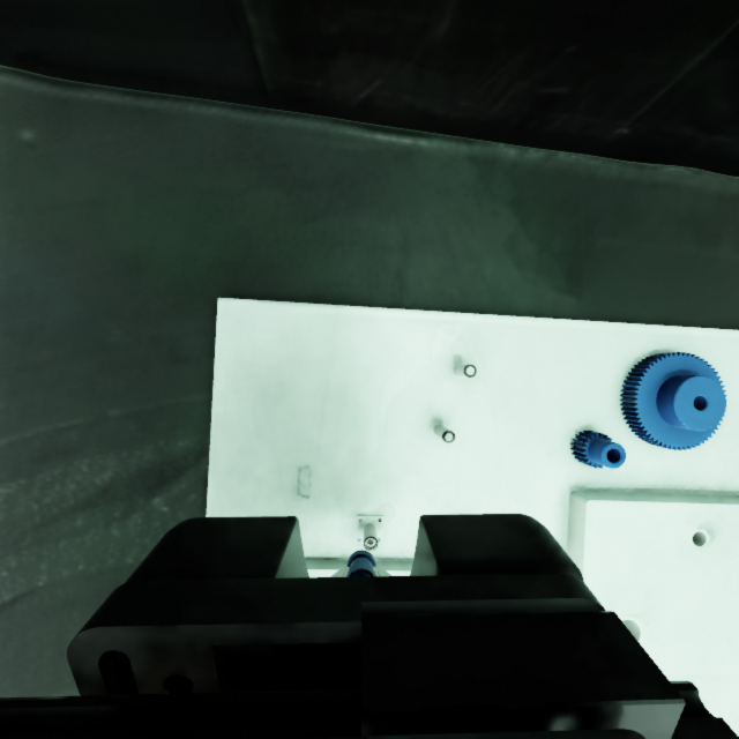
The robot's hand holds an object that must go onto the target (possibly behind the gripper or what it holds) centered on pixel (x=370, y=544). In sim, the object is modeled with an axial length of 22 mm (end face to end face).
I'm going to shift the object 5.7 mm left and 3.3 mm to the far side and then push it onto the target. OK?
No. That move goes the wrong way. Swing the object's tail end 5° to the far side, pivoting on its leading end. Shift the object 5.7 mm right and 3.3 mm to the far side. Then slide it straight on.
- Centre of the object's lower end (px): (361, 564)
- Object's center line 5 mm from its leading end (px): (361, 570)
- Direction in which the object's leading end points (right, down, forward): [-0.02, 0.08, 1.00]
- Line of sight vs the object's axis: 30°
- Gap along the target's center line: 21.4 mm
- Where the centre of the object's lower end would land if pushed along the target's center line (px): (360, 539)
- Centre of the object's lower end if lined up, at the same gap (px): (373, 570)
